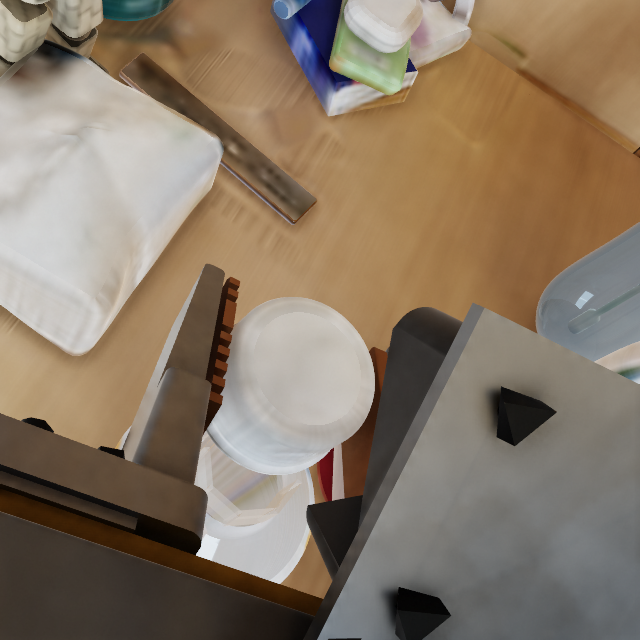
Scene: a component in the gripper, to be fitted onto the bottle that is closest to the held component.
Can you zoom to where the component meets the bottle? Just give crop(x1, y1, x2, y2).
crop(0, 230, 360, 590)
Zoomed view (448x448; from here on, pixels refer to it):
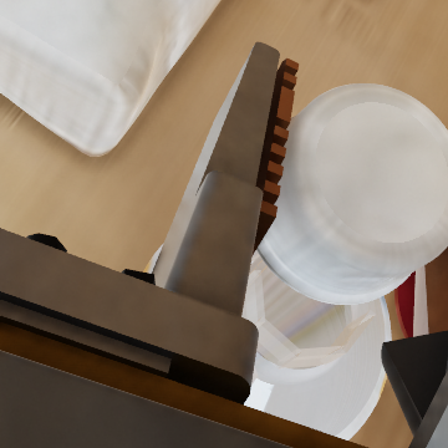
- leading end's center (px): x=336, y=206
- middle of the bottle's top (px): x=315, y=292
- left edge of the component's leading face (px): x=241, y=191
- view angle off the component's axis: 29°
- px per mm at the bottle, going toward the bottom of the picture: 5.3
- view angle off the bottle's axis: 22°
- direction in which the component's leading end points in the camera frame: [-0.45, 0.38, 0.81]
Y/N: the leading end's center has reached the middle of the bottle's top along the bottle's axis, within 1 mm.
no
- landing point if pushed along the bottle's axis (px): x=275, y=267
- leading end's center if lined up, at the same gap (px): x=385, y=237
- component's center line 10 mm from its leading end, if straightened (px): x=358, y=185
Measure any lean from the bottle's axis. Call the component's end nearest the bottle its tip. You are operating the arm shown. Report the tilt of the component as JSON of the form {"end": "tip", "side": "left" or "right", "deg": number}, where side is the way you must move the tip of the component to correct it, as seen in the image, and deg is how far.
{"end": "tip", "side": "right", "deg": 5}
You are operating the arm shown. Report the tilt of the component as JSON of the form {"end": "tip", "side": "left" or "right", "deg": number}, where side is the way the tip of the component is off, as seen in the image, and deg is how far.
{"end": "tip", "side": "left", "deg": 5}
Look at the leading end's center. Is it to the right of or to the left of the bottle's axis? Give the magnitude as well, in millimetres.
8.0 mm left
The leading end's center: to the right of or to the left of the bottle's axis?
left
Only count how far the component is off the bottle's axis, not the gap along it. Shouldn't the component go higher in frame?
No
